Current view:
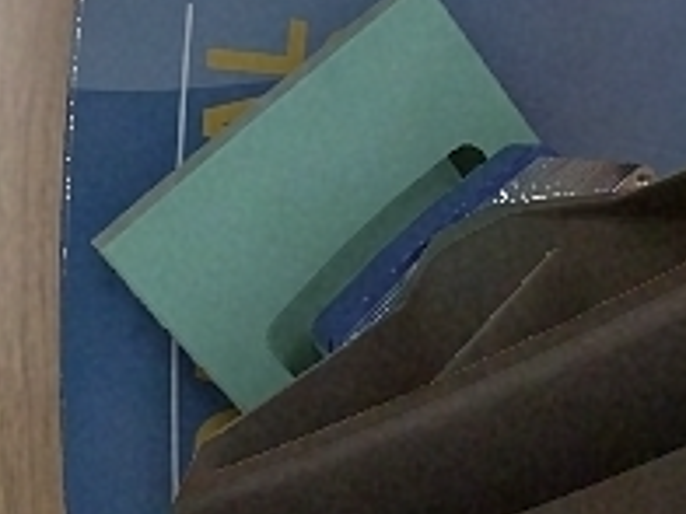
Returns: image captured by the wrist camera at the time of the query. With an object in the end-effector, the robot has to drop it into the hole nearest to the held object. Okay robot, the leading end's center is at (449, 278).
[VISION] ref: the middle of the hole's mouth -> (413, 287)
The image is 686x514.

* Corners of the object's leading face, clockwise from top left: (295, 321), (509, 129), (582, 238), (388, 427)
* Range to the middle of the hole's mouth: 16.8 cm
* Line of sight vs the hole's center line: 27°
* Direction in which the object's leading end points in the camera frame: [-0.45, 0.02, 0.89]
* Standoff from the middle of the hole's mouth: 8.9 mm
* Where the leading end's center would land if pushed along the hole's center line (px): (426, 273)
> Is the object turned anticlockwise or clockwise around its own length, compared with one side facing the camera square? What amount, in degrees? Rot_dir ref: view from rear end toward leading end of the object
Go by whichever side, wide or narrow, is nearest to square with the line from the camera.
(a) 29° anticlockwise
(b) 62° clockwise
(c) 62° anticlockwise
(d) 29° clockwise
d
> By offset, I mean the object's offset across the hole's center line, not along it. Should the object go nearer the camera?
Yes
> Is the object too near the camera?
No
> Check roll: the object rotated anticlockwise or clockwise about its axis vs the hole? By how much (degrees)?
Clockwise, 1°
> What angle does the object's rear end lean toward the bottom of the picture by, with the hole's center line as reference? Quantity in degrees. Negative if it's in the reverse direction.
4
